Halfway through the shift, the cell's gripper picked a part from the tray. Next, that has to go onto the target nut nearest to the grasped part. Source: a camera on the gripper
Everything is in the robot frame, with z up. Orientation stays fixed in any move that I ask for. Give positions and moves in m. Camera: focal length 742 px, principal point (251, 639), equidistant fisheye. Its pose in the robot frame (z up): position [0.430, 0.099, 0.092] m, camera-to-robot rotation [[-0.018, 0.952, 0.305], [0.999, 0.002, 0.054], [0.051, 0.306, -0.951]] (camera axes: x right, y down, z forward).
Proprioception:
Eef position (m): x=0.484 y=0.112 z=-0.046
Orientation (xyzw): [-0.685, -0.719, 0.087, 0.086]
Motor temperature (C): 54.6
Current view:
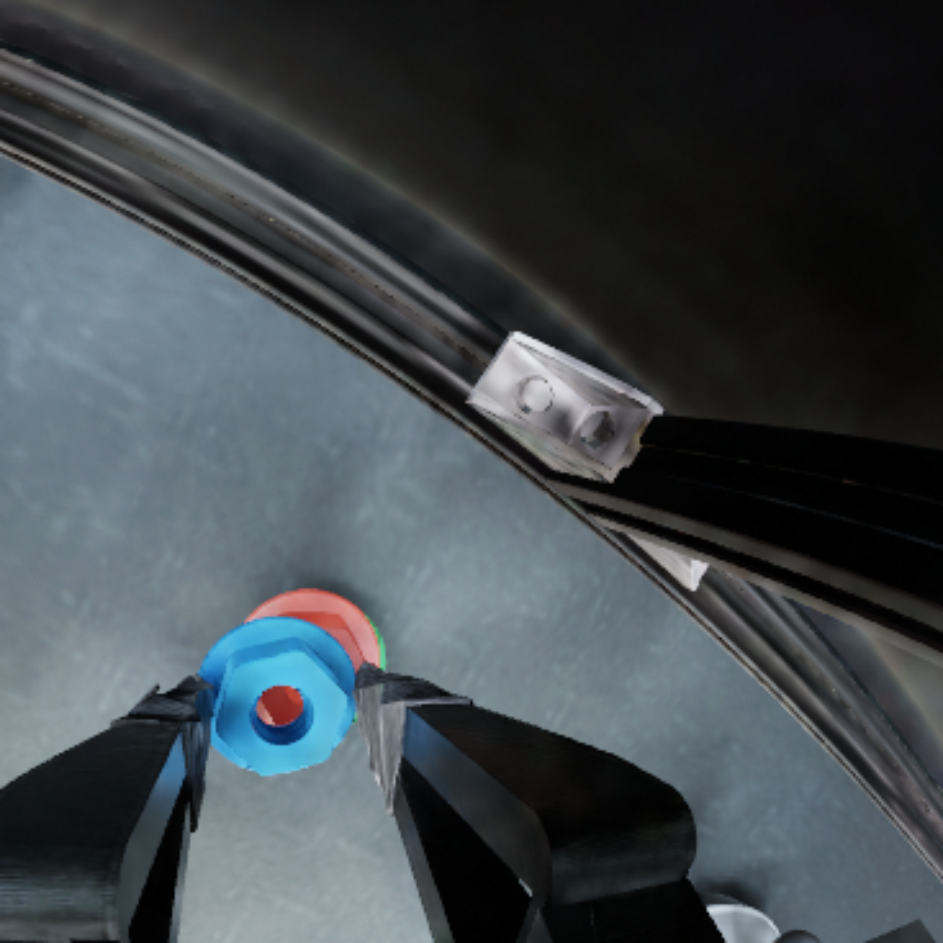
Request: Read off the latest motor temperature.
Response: 54.6 C
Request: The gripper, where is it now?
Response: x=0.484 y=0.112 z=-0.046
